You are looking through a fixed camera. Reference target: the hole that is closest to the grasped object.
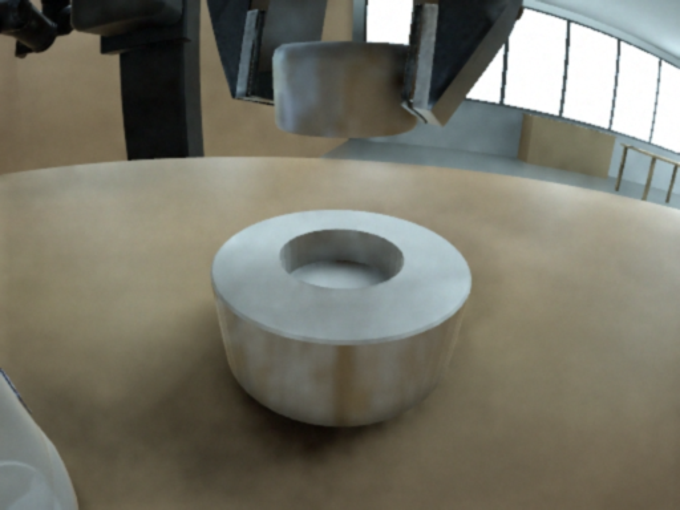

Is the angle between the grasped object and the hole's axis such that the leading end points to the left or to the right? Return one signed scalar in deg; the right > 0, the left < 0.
1.8
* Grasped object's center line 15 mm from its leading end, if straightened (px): (348, 57)
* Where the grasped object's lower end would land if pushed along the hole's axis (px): (341, 255)
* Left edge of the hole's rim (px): (279, 251)
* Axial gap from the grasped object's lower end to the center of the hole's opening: 35 mm
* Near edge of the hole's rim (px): (340, 288)
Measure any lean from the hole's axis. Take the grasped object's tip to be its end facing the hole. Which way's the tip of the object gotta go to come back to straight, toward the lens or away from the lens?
Toward
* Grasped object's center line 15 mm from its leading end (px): (346, 57)
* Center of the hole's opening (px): (341, 254)
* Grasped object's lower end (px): (346, 121)
